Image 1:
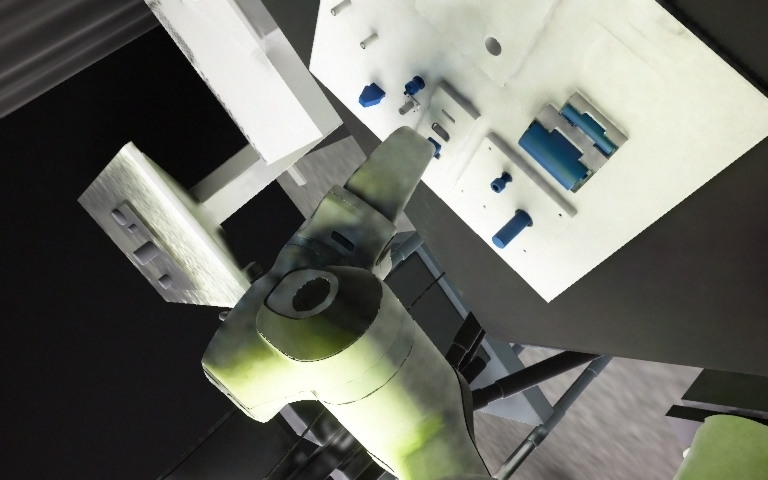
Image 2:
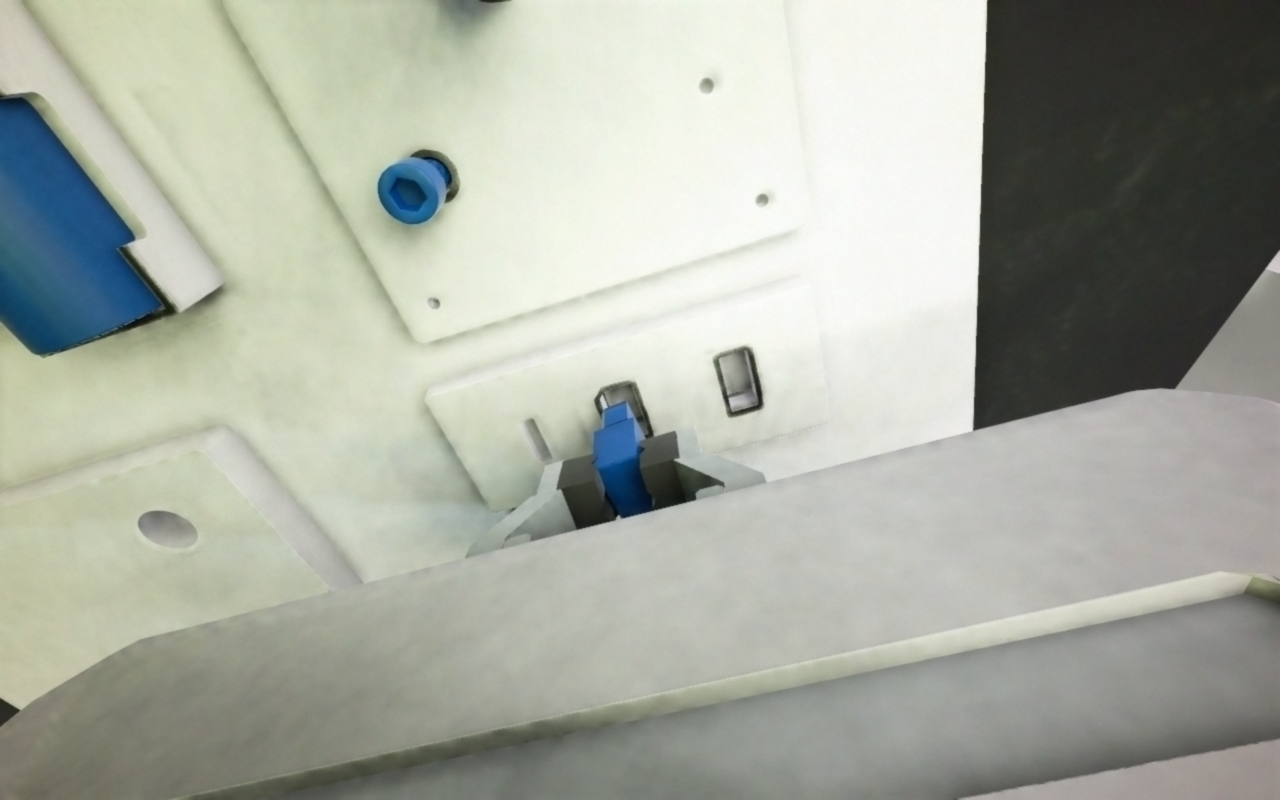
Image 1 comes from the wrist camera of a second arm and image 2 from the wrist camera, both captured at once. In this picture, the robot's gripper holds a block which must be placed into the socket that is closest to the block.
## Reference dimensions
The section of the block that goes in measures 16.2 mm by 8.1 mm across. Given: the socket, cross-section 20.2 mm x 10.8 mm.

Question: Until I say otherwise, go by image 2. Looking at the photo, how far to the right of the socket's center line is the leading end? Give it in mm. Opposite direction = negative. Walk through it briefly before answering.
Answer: Leading end at (624, 427), socket at (623, 414)
Gap along the axis ≈ 13.5 mm
Pushed straight in, it lands at (622, 401)
Its miss has a component of 0.0 px to the left
Scale that way ≈ 3.26 px/mm
Offset = 0.0 / 3.26 = 0.0 mm
So: 0.0
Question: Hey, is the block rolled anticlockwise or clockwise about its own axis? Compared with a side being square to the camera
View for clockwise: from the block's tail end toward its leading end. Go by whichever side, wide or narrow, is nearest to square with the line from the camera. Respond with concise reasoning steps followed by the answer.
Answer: Across its leading end, its midline runs from (611, 432) to (637, 422)
Square to the camera, that would run from (610, 428) to (638, 426)
So it's rolled about 21° anticlockwise
So: Anticlockwise
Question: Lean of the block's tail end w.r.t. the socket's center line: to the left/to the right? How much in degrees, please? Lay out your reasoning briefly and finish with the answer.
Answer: Leading end at (624, 427)
20 mm back along its center line: (626, 471)
If it were straight, that would be at (627, 472)
The difference has a component of 0.8 px to the left
At about 3.92 px/mm, that's 0.8 / 3.92 = 0.2 mm
Its tail end leans asin(0.2 / 20) = 1° that way, so its leading end points to the right
So: 1 degree left
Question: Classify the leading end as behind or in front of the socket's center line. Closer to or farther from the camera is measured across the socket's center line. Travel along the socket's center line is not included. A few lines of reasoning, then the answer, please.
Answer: Image 2: leading end at (624, 427), socket at (623, 414)
Image 1: leading end at (435, 143), socket at (440, 132)
Let g be the gap along the axis, d the offset away from image 2's camera, and s the offset to the right in image 2
s ≈ 0.0 mm
In image 2 it looks 3.5 mm out along the axis: 0.56 g + 0.83 d = 3.5
In image 1 it looks 11.5 mm out along the axis: 0.85 g - 0.01 d + 0.53 s = 11.5
Solving: g = 13.5 mm, d = -4.9 mm
So: In front
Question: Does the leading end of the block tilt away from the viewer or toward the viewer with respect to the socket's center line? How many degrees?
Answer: 1 degree away
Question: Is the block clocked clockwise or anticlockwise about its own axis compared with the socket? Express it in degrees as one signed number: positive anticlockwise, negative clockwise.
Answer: +6
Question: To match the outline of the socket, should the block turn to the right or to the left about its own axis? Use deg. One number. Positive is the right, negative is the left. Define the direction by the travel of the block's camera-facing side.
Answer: +6
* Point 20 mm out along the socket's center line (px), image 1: (427, 143)
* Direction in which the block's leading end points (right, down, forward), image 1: [0.68, -0.61, 0.41]
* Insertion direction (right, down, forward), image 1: [0.69, -0.61, 0.40]
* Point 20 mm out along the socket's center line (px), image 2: (626, 454)
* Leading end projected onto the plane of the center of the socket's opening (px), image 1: (444, 135)
